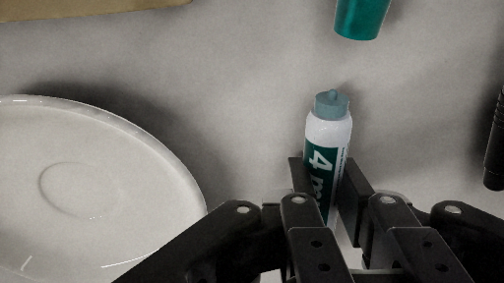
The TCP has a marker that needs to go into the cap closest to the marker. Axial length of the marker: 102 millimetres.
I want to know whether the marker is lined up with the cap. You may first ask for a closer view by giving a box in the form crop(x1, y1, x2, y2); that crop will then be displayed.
crop(210, 0, 430, 220)
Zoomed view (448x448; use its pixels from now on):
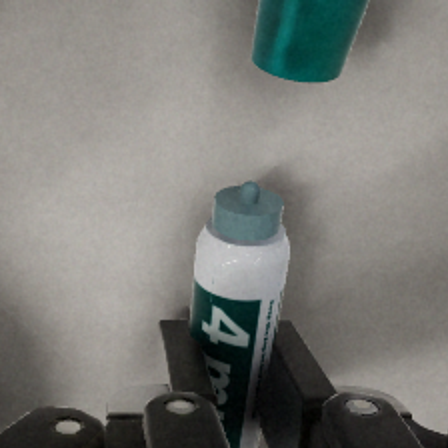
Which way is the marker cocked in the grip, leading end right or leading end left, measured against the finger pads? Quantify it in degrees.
0°
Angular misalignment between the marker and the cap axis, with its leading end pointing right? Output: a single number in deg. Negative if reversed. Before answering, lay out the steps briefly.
Leading end at [251, 181]
50 mm back along its center line: [223, 395]
If it were straight, that would be at [202, 378]
The difference has a component of 24.8 px right
At about 4.7 px/mm, that's 24.8 / 4.7 = 5.3 mm
Its back end leans asin(5.3 / 50) = 6° that way, so its leading end points left
=> -6
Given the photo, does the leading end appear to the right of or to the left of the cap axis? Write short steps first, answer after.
Leading end at [251, 181], cap at [295, 64]
Gap along the axis ≈ 22.6 mm
Pushed straight in, it lands at [280, 61]
Its miss has a component of 15.2 px left
Scale that way ≈ 6.26 px/mm
Offset = 15.2 / 6.26 = 2.4 mm
=> left
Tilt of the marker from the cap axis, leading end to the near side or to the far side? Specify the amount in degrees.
far side, 5°
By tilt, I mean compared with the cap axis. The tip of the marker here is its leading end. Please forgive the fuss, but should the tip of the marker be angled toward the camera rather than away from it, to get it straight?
Yes
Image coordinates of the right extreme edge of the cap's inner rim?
[337, 72]
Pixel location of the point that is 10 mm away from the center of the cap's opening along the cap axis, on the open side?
[281, 120]
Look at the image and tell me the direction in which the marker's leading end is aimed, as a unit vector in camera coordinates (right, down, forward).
[0.01, -0.85, -0.53]
